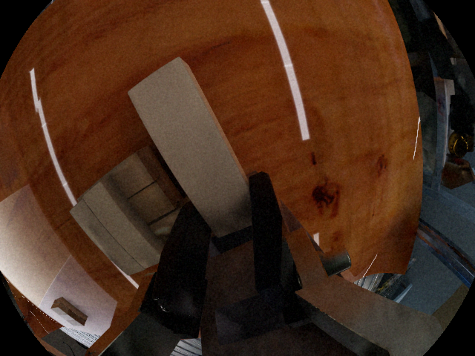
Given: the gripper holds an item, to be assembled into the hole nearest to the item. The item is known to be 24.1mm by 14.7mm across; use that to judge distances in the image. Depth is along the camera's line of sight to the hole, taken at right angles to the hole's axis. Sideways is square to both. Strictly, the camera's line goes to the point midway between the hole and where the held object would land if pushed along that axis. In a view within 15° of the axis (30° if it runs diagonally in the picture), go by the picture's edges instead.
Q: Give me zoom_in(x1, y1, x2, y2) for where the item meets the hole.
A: zoom_in(140, 0, 430, 290)
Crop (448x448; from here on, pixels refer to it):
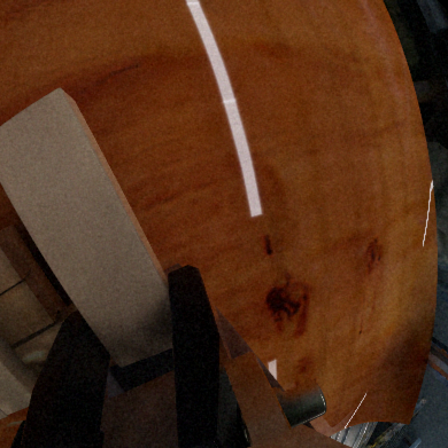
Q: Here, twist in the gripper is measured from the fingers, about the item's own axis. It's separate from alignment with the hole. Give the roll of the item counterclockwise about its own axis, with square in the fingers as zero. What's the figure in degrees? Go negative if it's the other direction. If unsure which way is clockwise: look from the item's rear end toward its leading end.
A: 0
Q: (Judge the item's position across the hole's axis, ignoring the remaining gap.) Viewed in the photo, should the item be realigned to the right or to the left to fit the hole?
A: Left
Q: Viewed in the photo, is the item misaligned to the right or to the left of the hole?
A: Right
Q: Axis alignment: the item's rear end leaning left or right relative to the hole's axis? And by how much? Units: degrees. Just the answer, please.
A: 1° left
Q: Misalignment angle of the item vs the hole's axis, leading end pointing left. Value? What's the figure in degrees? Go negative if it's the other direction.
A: -1
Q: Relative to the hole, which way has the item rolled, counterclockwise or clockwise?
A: clockwise
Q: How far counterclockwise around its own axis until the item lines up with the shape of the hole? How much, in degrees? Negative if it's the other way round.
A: 8
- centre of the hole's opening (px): [139, 368]
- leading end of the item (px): [154, 340]
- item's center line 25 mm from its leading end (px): [115, 277]
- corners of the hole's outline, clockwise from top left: [106, 368], [168, 339], [179, 367], [108, 398]
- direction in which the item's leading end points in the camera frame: [0.43, 0.82, 0.38]
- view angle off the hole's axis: 52°
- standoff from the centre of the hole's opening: 8.2 mm
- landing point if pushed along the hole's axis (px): [164, 357]
